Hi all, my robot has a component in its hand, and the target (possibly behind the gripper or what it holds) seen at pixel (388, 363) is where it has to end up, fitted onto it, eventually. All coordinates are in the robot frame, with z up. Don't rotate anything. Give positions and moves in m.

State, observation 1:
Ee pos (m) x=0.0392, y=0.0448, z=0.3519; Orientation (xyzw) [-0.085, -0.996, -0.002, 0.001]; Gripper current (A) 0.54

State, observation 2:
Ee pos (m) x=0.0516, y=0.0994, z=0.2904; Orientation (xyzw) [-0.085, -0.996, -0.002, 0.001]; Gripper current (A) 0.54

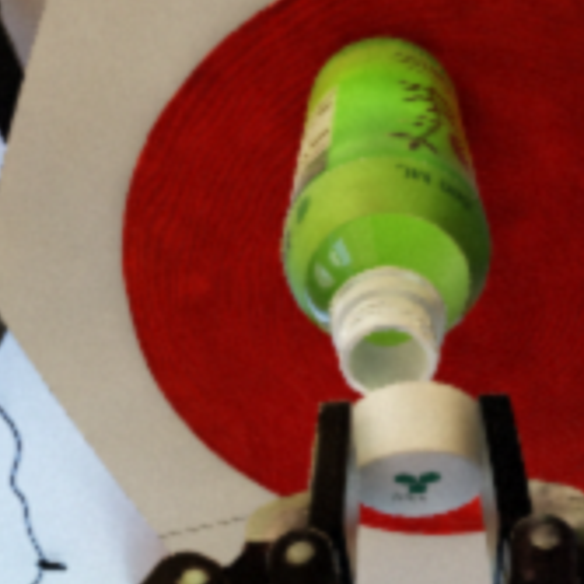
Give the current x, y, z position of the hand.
x=0.0516, y=0.0994, z=0.2904

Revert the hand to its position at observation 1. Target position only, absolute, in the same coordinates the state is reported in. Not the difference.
x=0.0392, y=0.0448, z=0.3519

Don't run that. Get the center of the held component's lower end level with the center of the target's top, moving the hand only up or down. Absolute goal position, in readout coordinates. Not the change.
x=0.0516, y=0.0994, z=0.2595
